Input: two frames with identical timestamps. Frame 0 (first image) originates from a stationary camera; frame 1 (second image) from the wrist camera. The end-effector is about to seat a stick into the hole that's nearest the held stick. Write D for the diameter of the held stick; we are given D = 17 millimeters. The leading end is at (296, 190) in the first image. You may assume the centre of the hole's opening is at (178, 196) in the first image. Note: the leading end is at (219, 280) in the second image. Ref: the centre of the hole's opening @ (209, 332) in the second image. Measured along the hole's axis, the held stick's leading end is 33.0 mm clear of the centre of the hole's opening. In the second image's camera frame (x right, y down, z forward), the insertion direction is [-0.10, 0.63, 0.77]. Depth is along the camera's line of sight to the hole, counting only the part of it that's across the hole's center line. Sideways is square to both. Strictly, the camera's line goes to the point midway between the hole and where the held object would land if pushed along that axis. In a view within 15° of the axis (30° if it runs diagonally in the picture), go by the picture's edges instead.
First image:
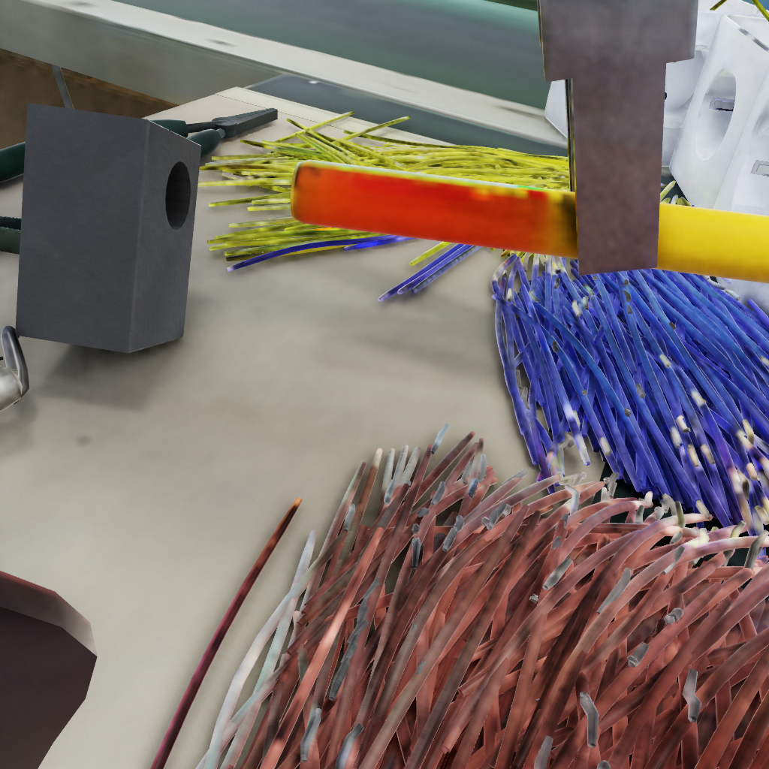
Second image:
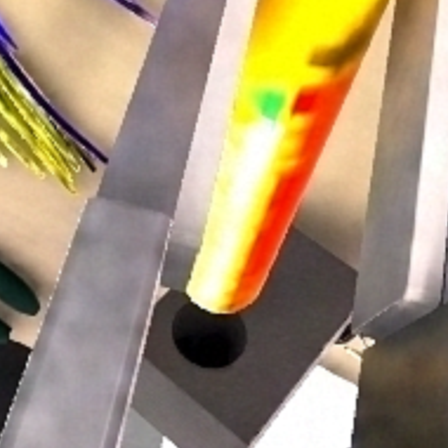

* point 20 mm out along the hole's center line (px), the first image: (248, 206)
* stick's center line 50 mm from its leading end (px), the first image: (478, 213)
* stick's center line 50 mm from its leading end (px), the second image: (274, 121)
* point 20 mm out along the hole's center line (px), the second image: (224, 291)
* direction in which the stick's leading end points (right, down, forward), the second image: [-0.10, 0.61, 0.78]
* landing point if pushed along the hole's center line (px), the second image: (194, 349)
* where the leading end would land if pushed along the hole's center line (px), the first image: (180, 174)
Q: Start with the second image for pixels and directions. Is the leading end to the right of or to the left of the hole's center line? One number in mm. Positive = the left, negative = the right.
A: 1.9
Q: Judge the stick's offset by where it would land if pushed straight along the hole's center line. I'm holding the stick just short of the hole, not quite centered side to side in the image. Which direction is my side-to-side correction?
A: Rightward.
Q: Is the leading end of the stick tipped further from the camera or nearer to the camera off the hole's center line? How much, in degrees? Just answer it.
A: further, 1°
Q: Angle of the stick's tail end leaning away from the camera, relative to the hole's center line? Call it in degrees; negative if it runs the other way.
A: -1
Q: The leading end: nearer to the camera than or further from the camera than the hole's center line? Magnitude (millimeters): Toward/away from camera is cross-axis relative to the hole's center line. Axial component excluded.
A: nearer, 5.7 mm
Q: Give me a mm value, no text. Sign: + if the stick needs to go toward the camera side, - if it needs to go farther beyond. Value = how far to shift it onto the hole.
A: -5.7
